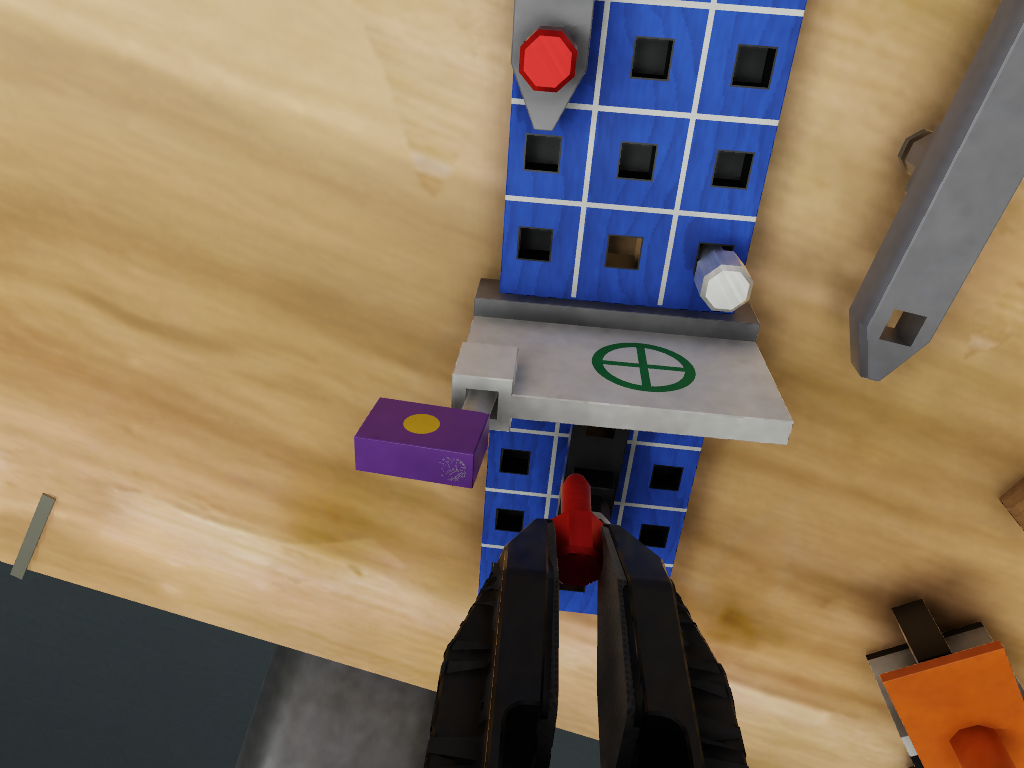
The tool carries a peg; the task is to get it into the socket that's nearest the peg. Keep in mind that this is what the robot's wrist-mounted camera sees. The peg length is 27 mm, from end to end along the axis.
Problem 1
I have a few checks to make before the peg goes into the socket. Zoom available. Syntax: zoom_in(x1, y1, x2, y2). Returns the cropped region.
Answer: zoom_in(470, 320, 790, 640)
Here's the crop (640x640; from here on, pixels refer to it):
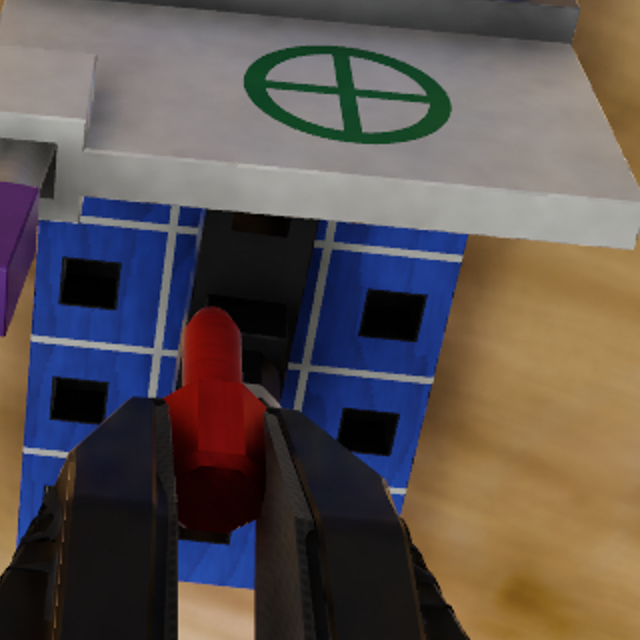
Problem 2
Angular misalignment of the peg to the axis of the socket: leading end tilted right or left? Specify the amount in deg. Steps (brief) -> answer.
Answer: Leading end at (211, 319)
20 mm back along its center line: (213, 448)
If it were straight, that would be at (211, 438)
The difference has a component of 1.5 px right
At about 9.92 px/mm, that's 1.5 / 9.92 = 0.2 mm
Its back end leans asin(0.2 / 20) = 1° that way, so its leading end points left
Answer: Left, 1°
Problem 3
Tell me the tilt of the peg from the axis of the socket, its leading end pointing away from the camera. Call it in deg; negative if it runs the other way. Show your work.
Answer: Leading end at (211, 319)
20 mm back along its center line: (213, 448)
If it were straight, that would be at (211, 438)
The difference has a component of 10.1 px away from the camera
At about 7.63 px/mm, that's 10.1 / 7.63 = 1.3 mm
Its back end leans asin(1.3 / 20) = 4° that way, so its leading end points toward the camera
Answer: -4
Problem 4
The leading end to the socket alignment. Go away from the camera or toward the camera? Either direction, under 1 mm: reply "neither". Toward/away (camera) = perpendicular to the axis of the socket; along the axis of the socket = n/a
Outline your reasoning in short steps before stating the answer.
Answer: Leading end at (211, 319), socket at (263, 210)
Gap along the axis ≈ 31.0 mm
Pushed straight in, it lands at (212, 177)
Its miss has a component of 34.0 px toward the camera
Scale that way ≈ 6.49 px/mm
Offset = 34.0 / 6.49 = 5.2 mm
Answer: Away
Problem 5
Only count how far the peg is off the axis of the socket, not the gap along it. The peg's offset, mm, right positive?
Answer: -6.6 mm
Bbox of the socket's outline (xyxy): [230, 181, 297, 237]
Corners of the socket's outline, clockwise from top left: (239, 181), (297, 189), (287, 237), (230, 230)
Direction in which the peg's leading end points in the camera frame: [0.06, -0.54, 0.84]
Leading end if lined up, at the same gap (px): (271, 356)
